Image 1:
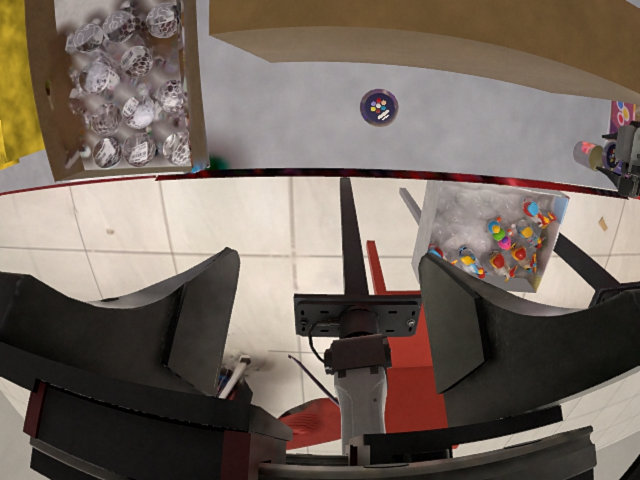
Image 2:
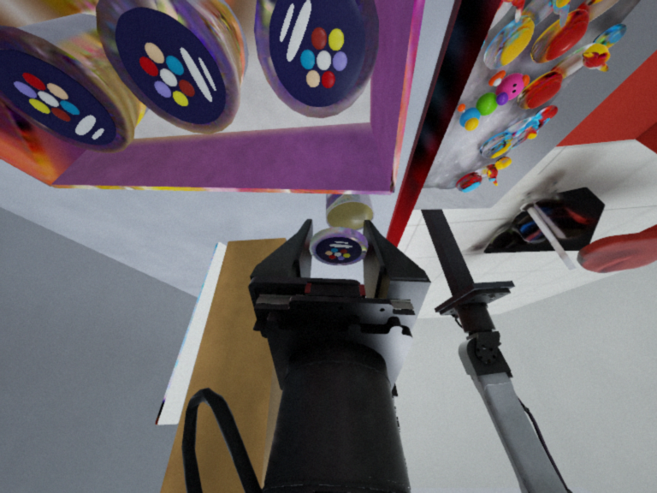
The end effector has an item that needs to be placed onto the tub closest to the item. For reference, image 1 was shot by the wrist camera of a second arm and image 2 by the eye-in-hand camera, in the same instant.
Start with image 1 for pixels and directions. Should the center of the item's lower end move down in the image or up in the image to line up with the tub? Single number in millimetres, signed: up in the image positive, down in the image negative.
-11.9

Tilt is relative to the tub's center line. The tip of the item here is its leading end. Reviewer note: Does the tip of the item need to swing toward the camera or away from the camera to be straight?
The tip needs to swing 4° away from the camera.

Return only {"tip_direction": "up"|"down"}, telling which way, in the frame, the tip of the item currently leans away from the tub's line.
{"tip_direction": "down"}

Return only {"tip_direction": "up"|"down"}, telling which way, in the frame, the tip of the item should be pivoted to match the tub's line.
{"tip_direction": "up"}
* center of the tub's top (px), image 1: [597, 158]
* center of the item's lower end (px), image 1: [610, 155]
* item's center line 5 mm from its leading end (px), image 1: [613, 156]
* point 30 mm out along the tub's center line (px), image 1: [609, 163]
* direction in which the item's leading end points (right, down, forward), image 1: [-0.03, -0.36, 0.93]
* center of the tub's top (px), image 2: [349, 218]
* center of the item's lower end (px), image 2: [338, 246]
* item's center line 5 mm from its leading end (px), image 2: [338, 251]
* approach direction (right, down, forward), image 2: [-0.03, -0.85, 0.52]
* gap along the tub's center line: 28.8 mm
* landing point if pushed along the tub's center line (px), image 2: [336, 218]
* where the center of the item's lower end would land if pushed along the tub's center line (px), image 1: [599, 151]
